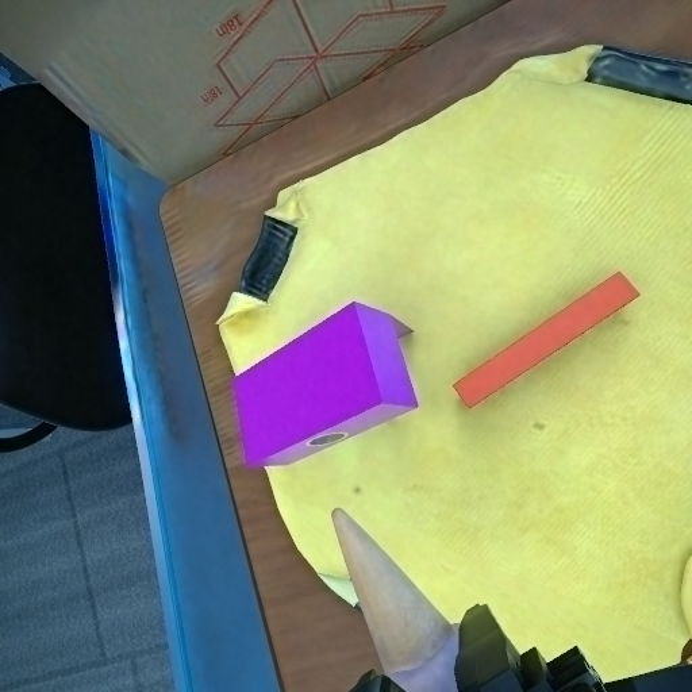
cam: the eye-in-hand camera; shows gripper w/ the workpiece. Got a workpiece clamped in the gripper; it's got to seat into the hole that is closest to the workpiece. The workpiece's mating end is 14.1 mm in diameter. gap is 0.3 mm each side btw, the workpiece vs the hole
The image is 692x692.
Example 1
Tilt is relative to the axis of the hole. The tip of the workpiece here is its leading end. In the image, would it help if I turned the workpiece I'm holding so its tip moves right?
Yes
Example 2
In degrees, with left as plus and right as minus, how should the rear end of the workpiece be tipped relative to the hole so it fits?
+18°
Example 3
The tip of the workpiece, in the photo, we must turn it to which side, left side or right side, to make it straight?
right
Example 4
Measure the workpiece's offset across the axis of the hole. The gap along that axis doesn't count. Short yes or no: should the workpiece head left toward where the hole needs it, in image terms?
No
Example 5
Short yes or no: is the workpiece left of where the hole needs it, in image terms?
Yes
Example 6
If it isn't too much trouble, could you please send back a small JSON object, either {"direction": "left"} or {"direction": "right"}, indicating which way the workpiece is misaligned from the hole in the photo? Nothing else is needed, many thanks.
{"direction": "left"}
